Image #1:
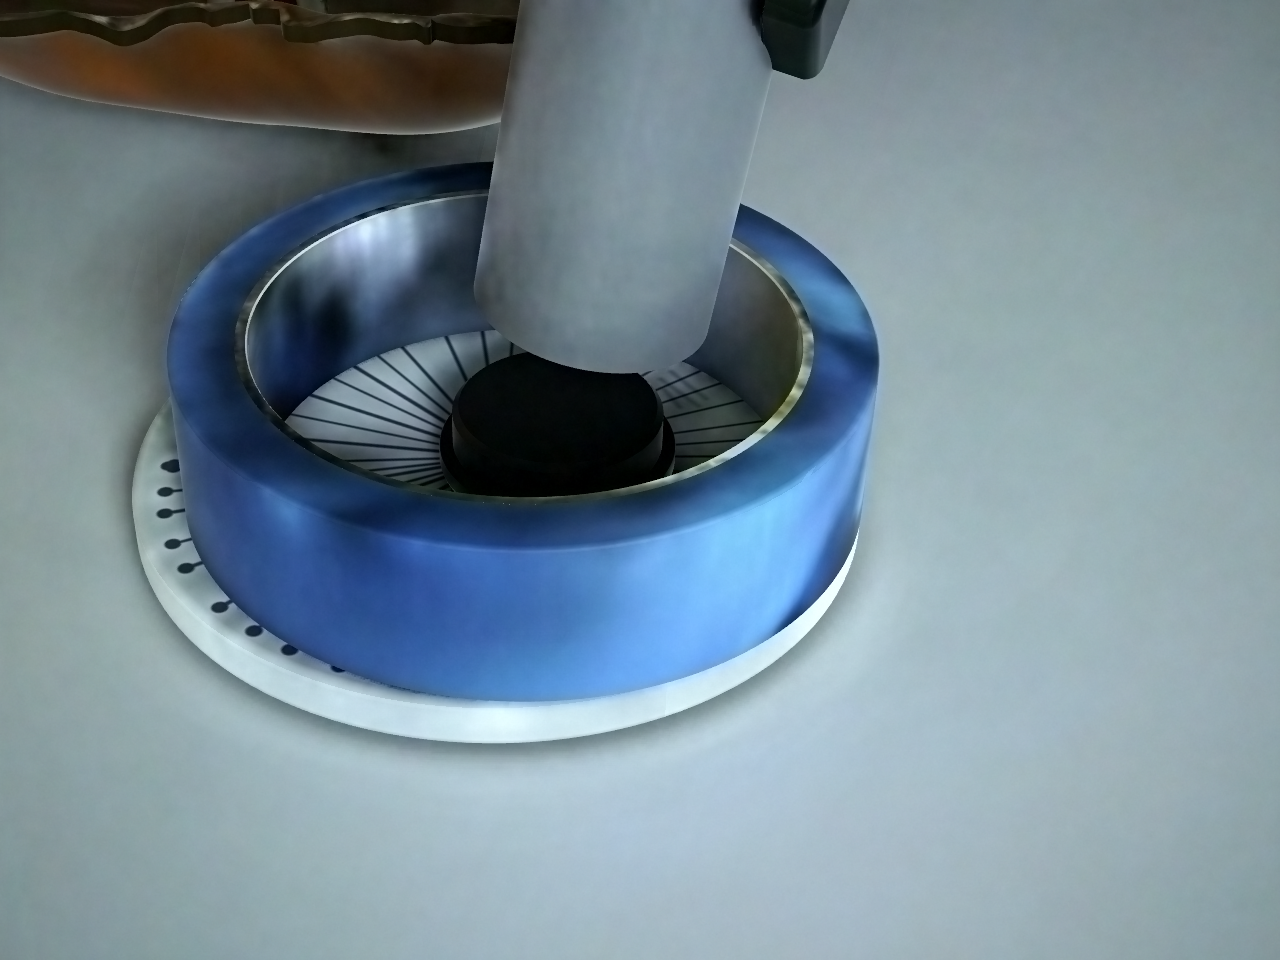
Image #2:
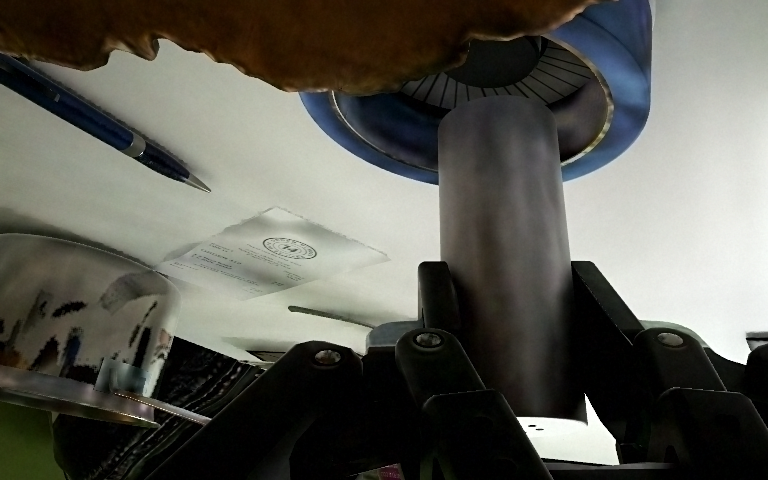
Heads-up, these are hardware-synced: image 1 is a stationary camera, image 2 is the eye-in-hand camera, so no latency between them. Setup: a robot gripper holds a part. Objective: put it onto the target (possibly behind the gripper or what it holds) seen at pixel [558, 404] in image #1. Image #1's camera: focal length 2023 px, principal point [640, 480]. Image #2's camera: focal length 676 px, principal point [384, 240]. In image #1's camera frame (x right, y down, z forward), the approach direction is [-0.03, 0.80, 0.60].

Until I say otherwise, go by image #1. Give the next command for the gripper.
Swing the part's rear end 8.8° to the left, pivoting on its leading end. Shift the part 4.4 mm to the left and 5.4 mm further from the camera. Then slide it straight on.
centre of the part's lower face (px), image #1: [592, 303]
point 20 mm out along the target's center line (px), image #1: [559, 281]
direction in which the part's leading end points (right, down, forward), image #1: [-0.19, 0.78, 0.60]
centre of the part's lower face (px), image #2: [496, 130]
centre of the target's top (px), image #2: [484, 58]
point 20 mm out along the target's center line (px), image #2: [476, 119]
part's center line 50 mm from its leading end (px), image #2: [507, 307]
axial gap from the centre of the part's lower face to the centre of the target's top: 20.0 mm
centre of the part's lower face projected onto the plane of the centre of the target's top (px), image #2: [503, 69]
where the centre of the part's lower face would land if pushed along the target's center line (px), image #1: [589, 426]
